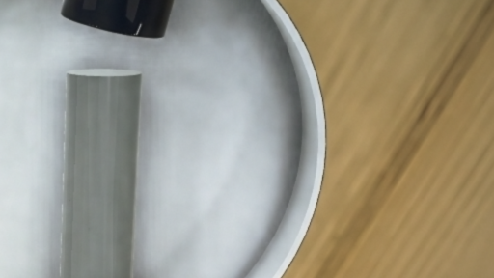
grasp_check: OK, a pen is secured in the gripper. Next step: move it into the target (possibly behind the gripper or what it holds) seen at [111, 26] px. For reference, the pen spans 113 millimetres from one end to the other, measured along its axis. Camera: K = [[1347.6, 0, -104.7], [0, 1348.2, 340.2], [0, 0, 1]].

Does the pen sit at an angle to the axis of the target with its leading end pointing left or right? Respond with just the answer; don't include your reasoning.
Left
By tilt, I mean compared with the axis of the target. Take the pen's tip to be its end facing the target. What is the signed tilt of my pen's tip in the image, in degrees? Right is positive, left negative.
-11.8°
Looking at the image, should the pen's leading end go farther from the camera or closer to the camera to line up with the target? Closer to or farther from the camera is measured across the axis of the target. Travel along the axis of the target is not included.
Closer
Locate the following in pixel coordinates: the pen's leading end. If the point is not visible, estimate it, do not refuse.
(104, 72)
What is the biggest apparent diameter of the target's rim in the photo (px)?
90 px
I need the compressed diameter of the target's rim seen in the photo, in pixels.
9 px
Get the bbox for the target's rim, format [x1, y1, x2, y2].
[67, 16, 155, 37]
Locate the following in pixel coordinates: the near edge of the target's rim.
(110, 31)
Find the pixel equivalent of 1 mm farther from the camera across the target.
0.9
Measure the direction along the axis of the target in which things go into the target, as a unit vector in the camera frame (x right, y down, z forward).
[0.19, -0.92, -0.35]
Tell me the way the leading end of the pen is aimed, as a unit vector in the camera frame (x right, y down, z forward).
[-0.01, -0.96, -0.29]
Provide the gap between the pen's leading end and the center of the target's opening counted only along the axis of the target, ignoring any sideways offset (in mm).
6 mm
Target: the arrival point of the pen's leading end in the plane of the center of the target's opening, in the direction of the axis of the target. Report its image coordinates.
(115, 25)
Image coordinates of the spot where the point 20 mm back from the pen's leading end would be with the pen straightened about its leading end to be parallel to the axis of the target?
(64, 231)
